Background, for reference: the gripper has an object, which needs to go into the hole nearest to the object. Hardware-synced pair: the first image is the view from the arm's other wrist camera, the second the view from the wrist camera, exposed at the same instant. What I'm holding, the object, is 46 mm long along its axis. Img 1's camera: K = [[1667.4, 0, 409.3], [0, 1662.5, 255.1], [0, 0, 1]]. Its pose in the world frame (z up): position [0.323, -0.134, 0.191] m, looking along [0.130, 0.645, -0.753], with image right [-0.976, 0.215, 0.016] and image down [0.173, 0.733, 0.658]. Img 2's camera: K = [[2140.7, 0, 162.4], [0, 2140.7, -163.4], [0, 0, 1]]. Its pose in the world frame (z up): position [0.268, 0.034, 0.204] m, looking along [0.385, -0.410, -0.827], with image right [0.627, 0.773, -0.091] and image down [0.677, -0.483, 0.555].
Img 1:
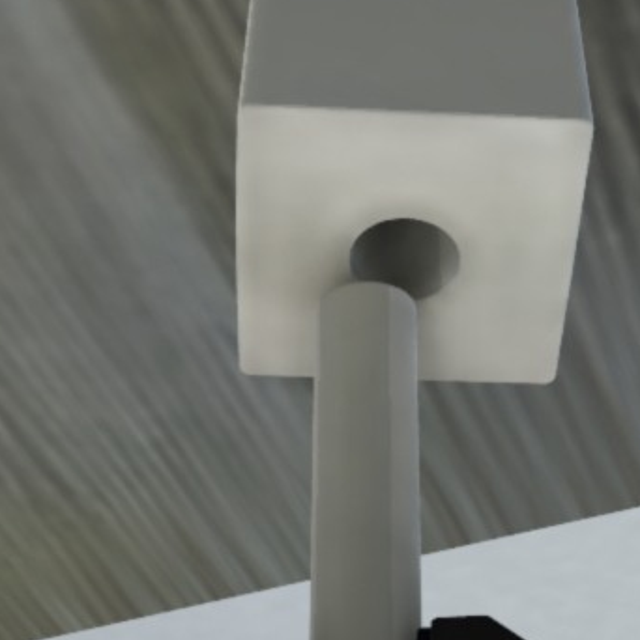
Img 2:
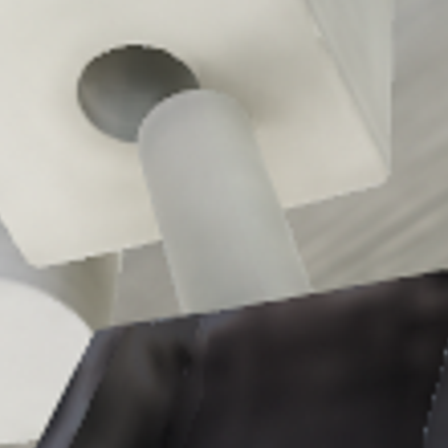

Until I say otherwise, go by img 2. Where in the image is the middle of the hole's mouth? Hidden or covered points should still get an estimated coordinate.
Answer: [139, 96]
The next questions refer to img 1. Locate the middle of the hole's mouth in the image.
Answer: [404, 261]
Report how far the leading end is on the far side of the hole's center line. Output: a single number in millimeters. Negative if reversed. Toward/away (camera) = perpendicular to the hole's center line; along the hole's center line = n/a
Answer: 3.0
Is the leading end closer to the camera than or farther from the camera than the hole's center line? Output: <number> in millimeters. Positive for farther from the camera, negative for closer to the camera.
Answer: 3.0
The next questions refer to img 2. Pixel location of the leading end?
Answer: [193, 135]
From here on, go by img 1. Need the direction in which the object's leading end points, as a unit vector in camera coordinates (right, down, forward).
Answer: [-0.01, -0.85, 0.53]
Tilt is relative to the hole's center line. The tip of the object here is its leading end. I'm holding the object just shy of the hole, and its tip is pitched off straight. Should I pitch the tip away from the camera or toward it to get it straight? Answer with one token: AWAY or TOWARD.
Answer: AWAY
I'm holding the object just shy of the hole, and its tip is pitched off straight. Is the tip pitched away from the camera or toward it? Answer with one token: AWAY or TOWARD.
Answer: TOWARD
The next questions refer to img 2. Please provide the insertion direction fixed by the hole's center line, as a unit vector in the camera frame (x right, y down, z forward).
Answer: [0.09, -0.56, 0.83]
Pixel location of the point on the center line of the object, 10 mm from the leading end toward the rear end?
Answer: [219, 216]
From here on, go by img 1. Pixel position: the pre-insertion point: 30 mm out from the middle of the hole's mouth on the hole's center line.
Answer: [410, 535]
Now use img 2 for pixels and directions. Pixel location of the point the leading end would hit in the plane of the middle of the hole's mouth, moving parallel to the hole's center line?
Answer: [195, 116]
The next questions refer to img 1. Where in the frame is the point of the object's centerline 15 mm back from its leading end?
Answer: [365, 463]
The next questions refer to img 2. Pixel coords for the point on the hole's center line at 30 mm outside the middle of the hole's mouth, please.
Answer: [91, 409]
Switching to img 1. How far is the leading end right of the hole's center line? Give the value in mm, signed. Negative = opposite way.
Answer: -3.4
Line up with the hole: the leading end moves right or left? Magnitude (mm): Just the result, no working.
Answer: 3.4 mm right
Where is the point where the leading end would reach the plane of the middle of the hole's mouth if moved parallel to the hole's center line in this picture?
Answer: [365, 287]
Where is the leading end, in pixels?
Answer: [365, 304]
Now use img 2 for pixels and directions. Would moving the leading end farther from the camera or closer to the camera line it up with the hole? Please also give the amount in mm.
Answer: 1.3 mm closer
